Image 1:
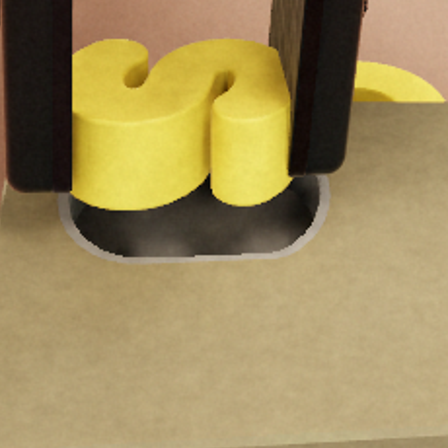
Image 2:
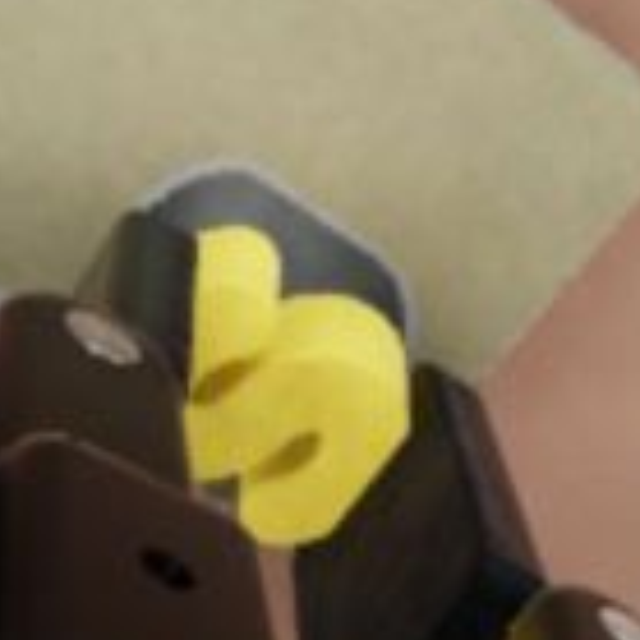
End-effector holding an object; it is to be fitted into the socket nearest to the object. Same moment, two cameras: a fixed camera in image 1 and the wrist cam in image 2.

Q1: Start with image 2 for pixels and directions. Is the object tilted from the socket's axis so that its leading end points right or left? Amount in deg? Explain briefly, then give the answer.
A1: Leading end at (260, 356)
10 mm back along its center line: (256, 417)
If it were straight, that would be at (266, 403)
The difference has a component of 11.2 px left
At about 12.26 px/mm, that's 11.2 / 12.26 = 0.9 mm
Its back end leans asin(0.9 / 10) = 5° that way, so its leading end points right
Answer: Right, 5°
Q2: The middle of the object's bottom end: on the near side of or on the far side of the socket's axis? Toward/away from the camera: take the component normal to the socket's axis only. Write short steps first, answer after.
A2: Image 2: leading end at (260, 356), socket at (255, 317)
Image 1: leading end at (180, 162), socket at (196, 191)
Let g be the gap along the axis, d the offset away from image 2's camera, and s the offset to the right in image 2
s ≈ 0.1 mm
In image 2 it looks 3.4 mm out along the axis: 0.36 g + 0.93 d = 3.4
In image 1 it looks 3.3 mm out along the axis: 0.76 g + 0.48 d - 0.43 s = 3.3
Solving: g = 2.8 mm, d = 2.6 mm
Answer: Far side
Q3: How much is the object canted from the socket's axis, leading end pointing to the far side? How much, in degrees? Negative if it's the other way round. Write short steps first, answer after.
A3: If it were straight, the object would be seen about 23° from end-on
It's seen about 30° from end-on
Its back end leans 30 - 23 = 7° to the far side, so its leading end points to the near side
Answer: -7
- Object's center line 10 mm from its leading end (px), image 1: (179, 83)
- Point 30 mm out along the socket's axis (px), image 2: (273, 470)
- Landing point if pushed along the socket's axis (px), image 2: (259, 344)
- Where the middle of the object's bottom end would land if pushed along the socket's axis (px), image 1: (180, 181)
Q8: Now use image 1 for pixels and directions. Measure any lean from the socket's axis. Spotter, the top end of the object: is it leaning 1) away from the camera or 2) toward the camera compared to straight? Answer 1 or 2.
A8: 1
